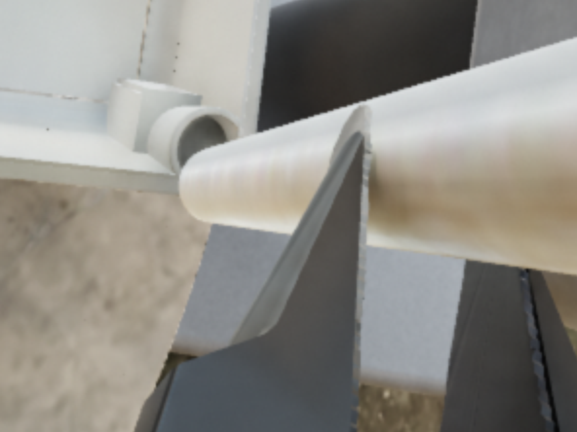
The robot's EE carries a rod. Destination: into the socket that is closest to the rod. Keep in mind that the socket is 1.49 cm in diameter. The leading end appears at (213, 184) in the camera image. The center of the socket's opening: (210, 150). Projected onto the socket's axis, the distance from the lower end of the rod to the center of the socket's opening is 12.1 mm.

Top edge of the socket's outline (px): (211, 114)
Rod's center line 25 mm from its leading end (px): (236, 183)
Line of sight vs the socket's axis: 13 deg
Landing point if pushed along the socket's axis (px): (200, 180)
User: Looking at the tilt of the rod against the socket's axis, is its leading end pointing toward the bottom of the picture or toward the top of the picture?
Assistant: Down
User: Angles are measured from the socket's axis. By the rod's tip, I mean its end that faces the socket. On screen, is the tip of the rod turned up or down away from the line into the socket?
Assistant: down
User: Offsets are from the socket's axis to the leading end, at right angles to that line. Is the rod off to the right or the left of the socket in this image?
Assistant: The left
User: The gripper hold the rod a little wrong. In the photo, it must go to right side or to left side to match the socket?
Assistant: Right side
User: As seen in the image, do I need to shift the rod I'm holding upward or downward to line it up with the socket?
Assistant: upward
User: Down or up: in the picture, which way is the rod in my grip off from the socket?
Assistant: down
